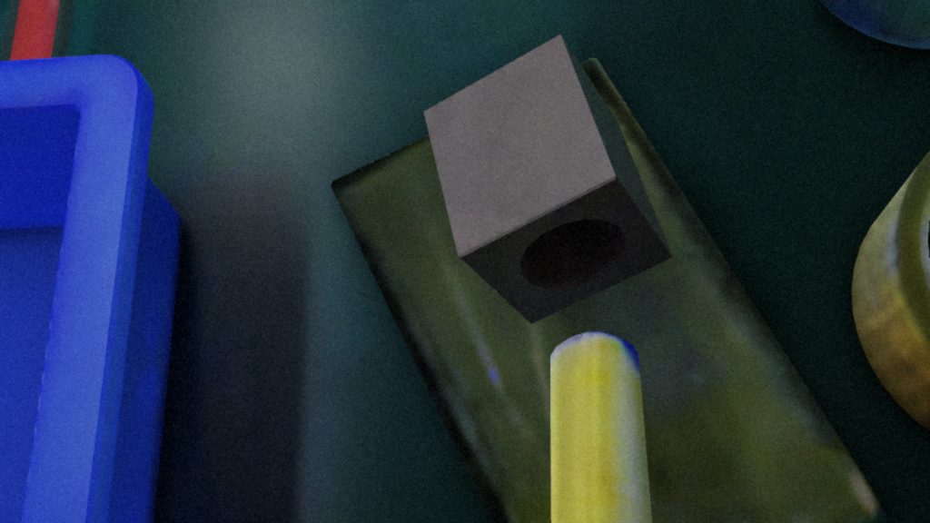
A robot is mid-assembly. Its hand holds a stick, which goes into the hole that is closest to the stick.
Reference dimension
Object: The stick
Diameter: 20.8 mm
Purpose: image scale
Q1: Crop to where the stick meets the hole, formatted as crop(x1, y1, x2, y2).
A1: crop(440, 93, 870, 523)
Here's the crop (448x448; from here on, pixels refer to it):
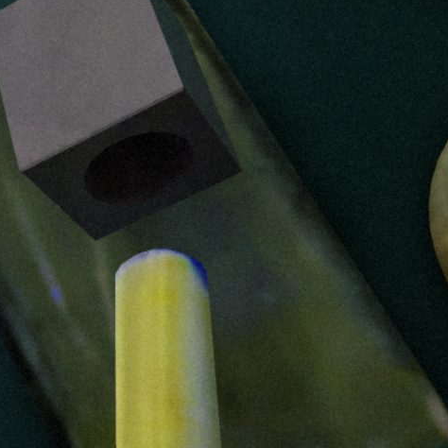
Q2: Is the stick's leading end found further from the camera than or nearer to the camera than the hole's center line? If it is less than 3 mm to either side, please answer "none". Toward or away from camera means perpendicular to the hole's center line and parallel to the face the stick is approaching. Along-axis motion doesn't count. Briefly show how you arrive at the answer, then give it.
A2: Leading end at [160, 268], hole at [140, 170]
Gap along the axis ≈ 18.5 mm
Pushed straight in, it lands at [140, 204]
Its miss has a component of 33.1 px further from the camera
Scale that way ≈ 2.36 px/mm
Offset = 33.1 / 2.36 = 14.0 mm
Answer: further
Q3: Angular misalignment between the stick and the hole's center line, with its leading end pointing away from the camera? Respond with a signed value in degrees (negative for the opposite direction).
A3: 9
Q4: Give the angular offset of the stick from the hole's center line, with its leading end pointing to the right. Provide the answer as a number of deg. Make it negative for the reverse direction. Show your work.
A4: Leading end at [160, 268]
30 mm back along its center line: [165, 381]
If it were straight, that would be at [198, 385]
The difference has a component of 29.9 px to the left
At about 4.7 px/mm, that's 29.9 / 4.7 = 6.4 mm
Its back end leans asin(6.4 / 30) = 12° that way, so its leading end points to the right
Answer: 12
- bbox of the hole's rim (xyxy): [84, 132, 195, 204]
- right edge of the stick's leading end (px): [199, 263]
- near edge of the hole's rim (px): [129, 136]
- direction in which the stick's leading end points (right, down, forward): [0.06, -0.74, 0.67]
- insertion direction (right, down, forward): [-0.19, -0.78, 0.60]
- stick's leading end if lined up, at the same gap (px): [161, 235]
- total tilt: 15 degrees
